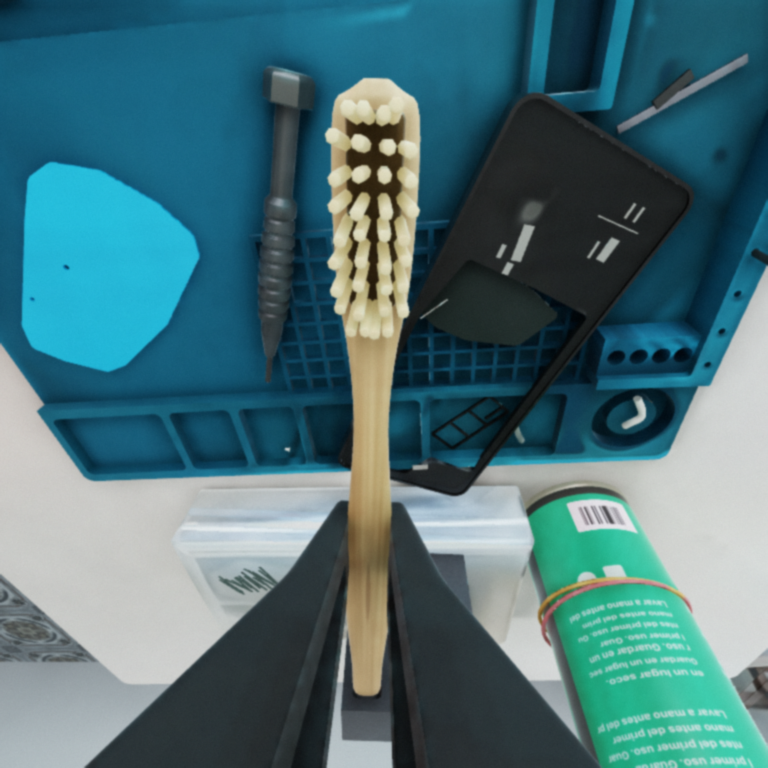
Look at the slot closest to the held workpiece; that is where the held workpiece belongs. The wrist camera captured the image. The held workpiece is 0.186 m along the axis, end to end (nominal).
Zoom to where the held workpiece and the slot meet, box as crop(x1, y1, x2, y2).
crop(310, 630, 410, 730)
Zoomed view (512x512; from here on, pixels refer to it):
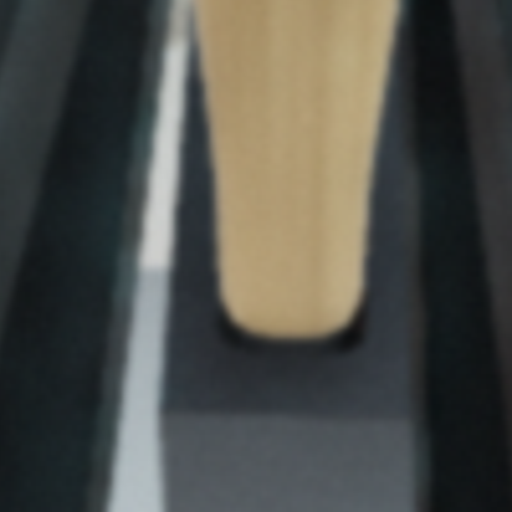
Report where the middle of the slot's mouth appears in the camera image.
(293,311)
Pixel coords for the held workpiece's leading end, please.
(290,317)
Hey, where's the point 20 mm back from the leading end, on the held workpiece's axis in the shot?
(292,202)
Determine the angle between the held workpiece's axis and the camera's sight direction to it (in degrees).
18
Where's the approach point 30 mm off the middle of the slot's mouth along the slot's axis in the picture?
(303,146)
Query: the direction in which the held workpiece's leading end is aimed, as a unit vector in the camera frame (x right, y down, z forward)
[-0.03, 0.82, 0.58]
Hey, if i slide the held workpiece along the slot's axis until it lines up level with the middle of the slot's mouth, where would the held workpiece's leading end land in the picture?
(288,346)
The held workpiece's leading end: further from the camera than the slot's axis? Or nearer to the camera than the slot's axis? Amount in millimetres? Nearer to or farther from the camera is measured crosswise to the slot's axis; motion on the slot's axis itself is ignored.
2.3 mm nearer
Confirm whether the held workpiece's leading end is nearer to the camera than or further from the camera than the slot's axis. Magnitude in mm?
2.3 mm nearer
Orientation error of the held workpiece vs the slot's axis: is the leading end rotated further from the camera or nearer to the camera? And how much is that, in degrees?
1° nearer
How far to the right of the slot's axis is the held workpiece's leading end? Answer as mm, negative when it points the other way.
-0.2
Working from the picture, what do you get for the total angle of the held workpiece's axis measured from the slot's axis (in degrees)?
1
